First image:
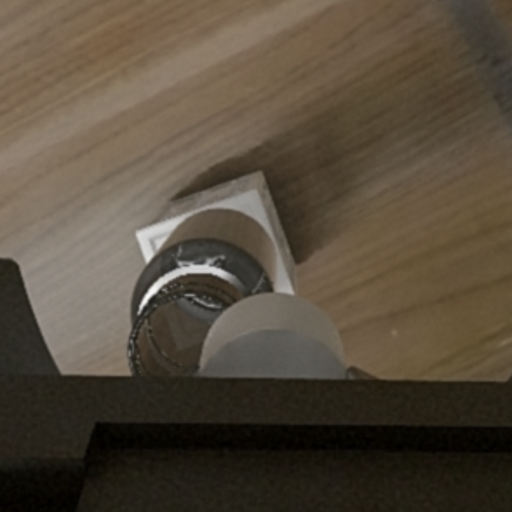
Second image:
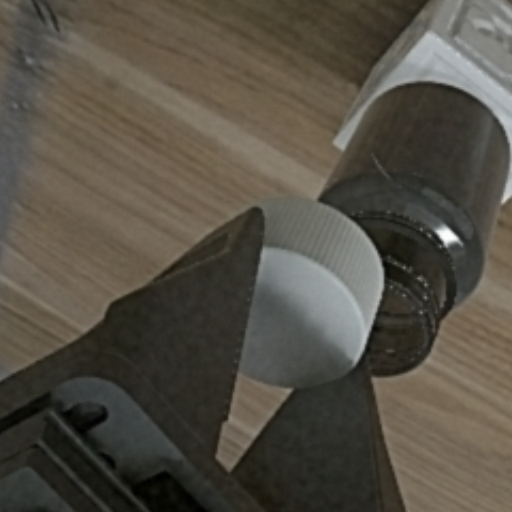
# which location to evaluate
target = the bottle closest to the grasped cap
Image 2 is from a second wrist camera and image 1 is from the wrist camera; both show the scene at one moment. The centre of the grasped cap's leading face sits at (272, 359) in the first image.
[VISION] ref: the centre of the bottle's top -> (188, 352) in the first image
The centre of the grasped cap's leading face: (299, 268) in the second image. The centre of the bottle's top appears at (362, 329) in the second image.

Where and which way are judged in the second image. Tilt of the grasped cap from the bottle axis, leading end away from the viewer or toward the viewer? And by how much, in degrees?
5 degrees away

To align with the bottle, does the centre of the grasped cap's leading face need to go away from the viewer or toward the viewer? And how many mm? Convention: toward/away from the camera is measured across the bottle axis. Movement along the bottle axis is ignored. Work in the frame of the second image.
13.4 mm away

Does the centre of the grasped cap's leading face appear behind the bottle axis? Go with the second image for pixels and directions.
No

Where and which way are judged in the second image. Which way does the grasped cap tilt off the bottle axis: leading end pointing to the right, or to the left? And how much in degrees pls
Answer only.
3 degrees left

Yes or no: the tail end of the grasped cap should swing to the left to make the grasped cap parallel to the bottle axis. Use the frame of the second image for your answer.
Yes
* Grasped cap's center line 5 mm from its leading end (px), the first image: (272, 370)
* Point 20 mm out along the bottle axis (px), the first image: (175, 391)
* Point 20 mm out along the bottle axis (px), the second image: (335, 392)
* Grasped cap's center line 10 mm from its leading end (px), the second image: (286, 297)
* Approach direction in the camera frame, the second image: [0.36, -0.58, 0.73]
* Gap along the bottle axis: 4.2 mm
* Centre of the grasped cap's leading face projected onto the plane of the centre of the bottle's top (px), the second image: (305, 256)
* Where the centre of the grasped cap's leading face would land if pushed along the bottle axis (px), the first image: (273, 352)

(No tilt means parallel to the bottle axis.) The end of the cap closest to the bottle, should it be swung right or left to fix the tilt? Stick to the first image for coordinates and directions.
It should be swung right.

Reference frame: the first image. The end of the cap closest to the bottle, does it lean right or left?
It leans left.
